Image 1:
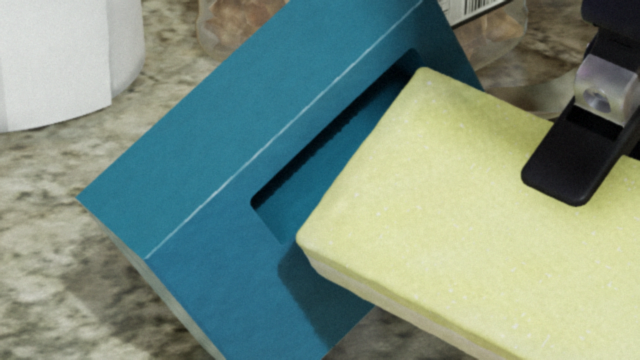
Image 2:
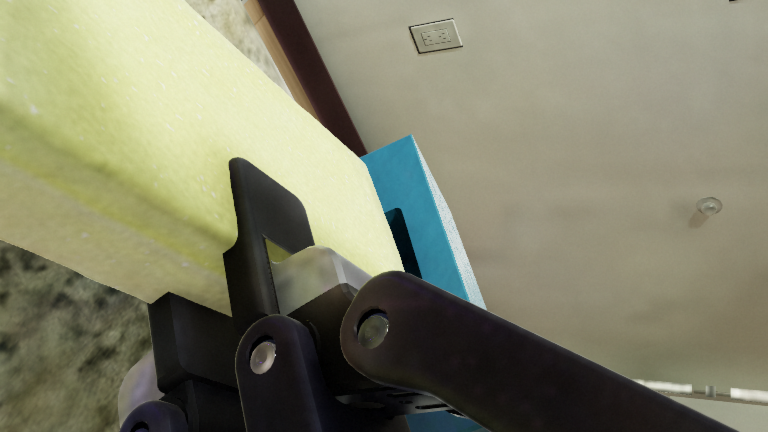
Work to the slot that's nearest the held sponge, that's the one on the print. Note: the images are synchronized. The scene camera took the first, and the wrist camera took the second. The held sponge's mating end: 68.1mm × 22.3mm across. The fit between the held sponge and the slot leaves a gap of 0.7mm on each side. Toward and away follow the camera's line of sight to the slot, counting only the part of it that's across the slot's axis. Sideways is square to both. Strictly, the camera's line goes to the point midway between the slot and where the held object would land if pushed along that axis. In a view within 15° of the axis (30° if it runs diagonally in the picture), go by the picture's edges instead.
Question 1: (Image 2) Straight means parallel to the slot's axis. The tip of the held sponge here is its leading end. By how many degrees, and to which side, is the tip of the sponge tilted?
13° to the right
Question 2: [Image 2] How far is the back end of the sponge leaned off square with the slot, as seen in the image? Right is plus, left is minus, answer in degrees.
-13°
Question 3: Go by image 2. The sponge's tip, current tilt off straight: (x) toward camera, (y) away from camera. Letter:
y
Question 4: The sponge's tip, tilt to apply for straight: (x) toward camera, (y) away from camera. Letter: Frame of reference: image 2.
x
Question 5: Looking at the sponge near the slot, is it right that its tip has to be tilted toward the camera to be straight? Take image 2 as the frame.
Yes
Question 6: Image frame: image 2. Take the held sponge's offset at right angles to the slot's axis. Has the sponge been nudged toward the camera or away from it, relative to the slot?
Away from it
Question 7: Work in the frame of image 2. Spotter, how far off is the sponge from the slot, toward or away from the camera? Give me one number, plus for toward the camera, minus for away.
-1.8 mm
